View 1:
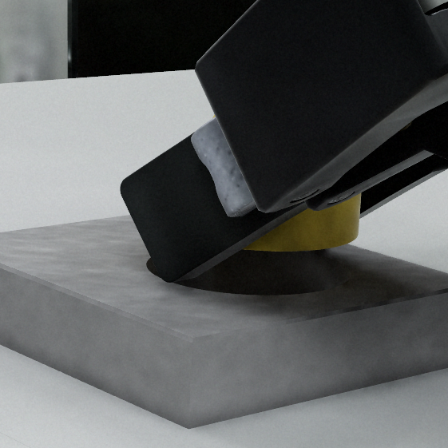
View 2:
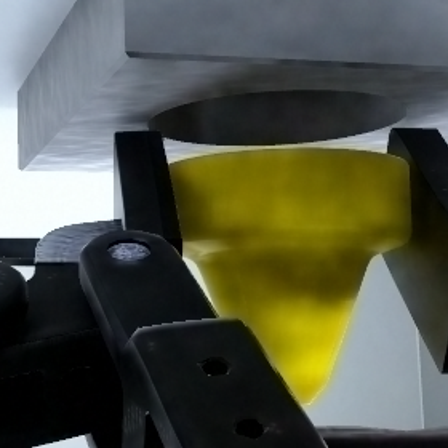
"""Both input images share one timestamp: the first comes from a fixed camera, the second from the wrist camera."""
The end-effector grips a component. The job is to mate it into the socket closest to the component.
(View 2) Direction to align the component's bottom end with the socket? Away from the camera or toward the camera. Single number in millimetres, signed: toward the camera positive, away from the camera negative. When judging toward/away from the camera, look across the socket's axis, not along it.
-2.0
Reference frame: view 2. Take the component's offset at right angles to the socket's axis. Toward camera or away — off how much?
2.0 mm toward the camera.
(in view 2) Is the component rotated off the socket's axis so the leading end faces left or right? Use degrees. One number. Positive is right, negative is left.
1
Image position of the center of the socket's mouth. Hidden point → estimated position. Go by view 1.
(248, 268)
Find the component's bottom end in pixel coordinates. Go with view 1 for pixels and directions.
(259, 229)
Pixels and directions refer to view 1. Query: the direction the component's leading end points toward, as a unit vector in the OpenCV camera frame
[-0.05, 0.98, 0.20]
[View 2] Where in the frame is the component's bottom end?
(279, 170)
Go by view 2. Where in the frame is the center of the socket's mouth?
(275, 121)
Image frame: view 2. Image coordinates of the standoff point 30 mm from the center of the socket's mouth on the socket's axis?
(284, 314)
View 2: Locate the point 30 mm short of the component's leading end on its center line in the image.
(285, 368)
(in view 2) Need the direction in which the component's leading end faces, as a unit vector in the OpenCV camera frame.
[-0.01, -0.99, 0.13]
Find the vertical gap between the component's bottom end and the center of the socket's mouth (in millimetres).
8.2 mm
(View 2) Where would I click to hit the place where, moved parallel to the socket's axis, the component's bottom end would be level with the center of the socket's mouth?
(276, 118)
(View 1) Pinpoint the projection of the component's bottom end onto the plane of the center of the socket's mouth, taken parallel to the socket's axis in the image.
(257, 269)
